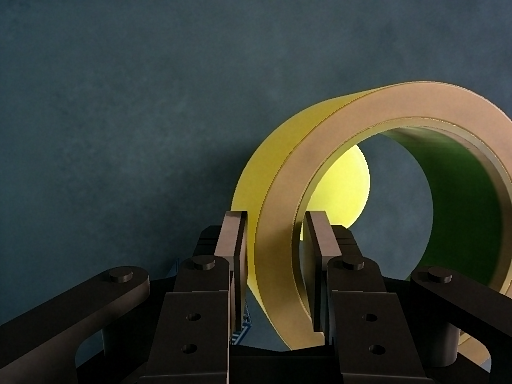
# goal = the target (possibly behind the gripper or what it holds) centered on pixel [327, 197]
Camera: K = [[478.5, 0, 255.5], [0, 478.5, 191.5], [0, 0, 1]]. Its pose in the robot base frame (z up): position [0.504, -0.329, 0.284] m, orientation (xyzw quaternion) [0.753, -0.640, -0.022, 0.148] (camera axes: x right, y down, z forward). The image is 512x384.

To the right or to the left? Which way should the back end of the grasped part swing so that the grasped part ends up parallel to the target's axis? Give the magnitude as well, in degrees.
2.6 degrees left
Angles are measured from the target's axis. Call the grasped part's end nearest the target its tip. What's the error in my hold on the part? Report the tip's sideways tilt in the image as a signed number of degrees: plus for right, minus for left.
-2.6°
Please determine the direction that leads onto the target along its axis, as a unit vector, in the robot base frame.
[0.00, 0.00, -1.00]
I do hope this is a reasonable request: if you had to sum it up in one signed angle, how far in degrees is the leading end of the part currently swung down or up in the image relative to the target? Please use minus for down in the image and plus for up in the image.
-8.2°
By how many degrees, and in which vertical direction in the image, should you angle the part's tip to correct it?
8.2° up
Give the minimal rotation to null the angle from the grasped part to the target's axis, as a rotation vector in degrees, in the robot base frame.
[-1, -8, 0]
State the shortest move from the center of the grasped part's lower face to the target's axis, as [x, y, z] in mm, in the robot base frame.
[-0.7, -0.1, 0.0]
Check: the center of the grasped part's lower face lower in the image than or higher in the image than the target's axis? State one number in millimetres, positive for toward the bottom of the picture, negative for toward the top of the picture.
-1
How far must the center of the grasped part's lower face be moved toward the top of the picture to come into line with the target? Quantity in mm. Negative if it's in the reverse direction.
-1
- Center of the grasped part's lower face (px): (352, 218)
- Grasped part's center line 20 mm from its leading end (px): (372, 226)
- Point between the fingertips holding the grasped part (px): (276, 247)
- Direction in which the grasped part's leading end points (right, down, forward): [-0.20, -0.11, 0.97]
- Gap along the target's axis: 36 mm
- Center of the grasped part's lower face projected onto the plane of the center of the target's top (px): (327, 196)
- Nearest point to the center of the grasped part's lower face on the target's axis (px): (351, 219)
